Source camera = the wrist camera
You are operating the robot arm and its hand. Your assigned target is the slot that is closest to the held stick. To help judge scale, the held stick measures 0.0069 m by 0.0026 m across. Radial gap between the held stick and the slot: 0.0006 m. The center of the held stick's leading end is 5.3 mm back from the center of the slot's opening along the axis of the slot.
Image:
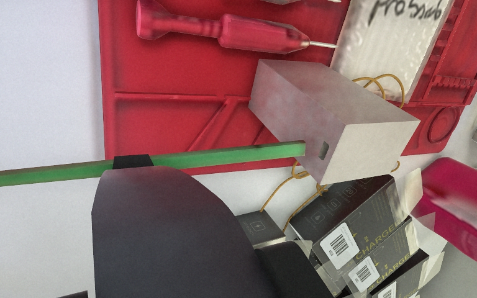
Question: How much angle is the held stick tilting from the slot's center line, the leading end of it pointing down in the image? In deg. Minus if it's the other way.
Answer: 0

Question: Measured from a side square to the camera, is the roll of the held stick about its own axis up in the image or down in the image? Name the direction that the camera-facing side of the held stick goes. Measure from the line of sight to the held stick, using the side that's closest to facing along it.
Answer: Down

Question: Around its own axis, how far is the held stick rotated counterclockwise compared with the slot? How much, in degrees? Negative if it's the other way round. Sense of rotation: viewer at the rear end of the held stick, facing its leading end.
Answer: +5

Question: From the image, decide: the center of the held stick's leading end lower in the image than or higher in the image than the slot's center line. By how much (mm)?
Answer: 1.9 mm higher

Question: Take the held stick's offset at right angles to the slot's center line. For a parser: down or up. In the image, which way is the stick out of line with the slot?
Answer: up

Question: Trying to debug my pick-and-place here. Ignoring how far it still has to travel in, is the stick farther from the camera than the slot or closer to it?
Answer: Farther

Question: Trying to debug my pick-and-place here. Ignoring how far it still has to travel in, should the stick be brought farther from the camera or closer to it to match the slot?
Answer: Closer

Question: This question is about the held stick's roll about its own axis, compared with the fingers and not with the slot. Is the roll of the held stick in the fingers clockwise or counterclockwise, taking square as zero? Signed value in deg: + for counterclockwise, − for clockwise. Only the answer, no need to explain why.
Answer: +6
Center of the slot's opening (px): [323, 151]
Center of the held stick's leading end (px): [305, 148]
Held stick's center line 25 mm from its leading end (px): [255, 153]
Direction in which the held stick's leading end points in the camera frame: [0.90, -0.08, 0.43]
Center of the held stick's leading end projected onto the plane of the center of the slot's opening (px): [314, 147]
